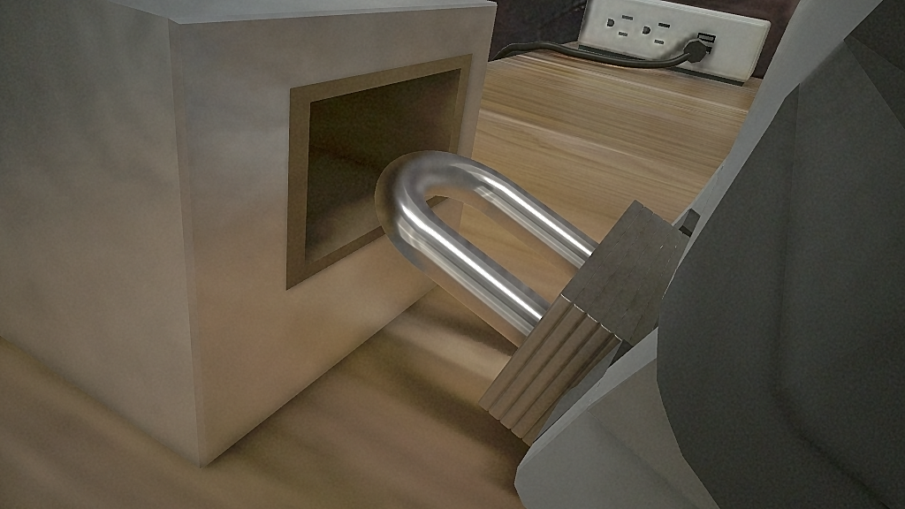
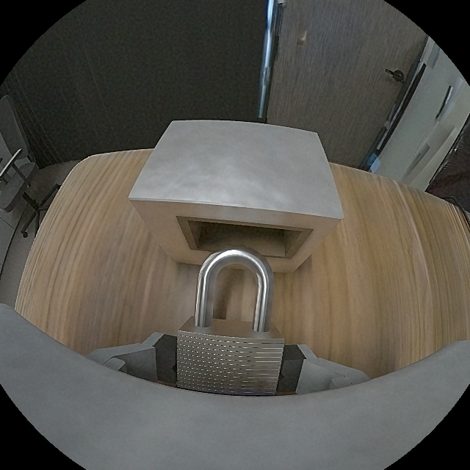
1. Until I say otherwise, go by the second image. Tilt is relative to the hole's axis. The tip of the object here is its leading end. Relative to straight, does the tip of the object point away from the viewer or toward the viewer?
toward

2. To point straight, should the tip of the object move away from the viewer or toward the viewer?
away

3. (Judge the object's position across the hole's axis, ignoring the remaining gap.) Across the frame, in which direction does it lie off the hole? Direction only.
left

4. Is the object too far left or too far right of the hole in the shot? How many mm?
Left, 2 mm
